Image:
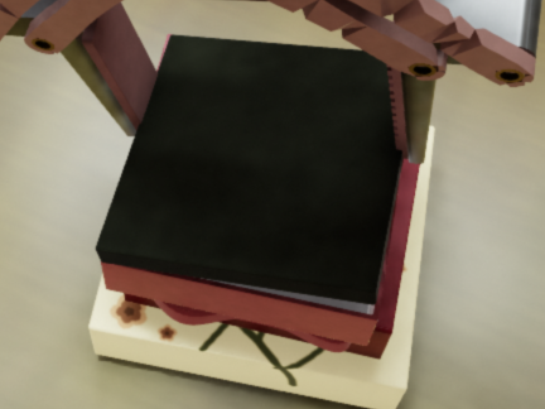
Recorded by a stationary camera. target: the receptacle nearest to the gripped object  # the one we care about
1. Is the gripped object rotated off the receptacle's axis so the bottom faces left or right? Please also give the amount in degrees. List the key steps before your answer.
Bottom at [264, 164]
10 mm back along its center line: [260, 144]
If it were straight, that would be at [266, 147]
The difference has a component of 5.8 px left
At about 3.56 px/mm, that's 5.8 / 3.56 = 1.6 mm
Its top leans asin(1.6 / 10) = 9° that way, so its bottom points right
Answer: 9 deg right
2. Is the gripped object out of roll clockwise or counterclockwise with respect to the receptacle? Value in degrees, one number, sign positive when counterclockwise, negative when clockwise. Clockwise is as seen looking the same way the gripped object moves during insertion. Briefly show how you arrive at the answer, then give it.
Across its bottom, its midline runs from [139, 149] to [399, 180]
Matched to the receptacle, that would run from [138, 152] to [399, 178]
So it's rolled about 1° clockwise
Answer: -1
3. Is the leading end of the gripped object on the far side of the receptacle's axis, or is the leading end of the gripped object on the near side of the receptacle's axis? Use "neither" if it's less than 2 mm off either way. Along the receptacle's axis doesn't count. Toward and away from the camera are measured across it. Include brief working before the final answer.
Bottom at [264, 164], receptacle at [264, 165]
Gap along the axis ≈ 13.9 mm
Pushed straight in, it lands at [261, 187]
Its miss has a component of 22.3 px to the near side
Scale that way ≈ 2.86 px/mm
Offset = 22.3 / 2.86 = 7.8 mm
Answer: Near side
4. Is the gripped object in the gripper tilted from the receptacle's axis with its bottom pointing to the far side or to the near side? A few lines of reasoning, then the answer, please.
If it were straight, the gripped object would be seen about 30° from end-on
It's seen about 36° from end-on
Its top leans 36 - 30 = 6° to the far side, so its bottom points to the near side
Answer: Near side
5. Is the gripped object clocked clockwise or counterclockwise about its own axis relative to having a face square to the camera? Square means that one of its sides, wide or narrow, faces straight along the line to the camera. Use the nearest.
Clockwise
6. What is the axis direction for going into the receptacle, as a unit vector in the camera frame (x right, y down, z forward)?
[0.04, 0.48, 0.88]
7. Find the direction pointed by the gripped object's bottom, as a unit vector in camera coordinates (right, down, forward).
[0.19, 0.56, 0.81]
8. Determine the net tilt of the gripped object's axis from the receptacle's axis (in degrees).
11
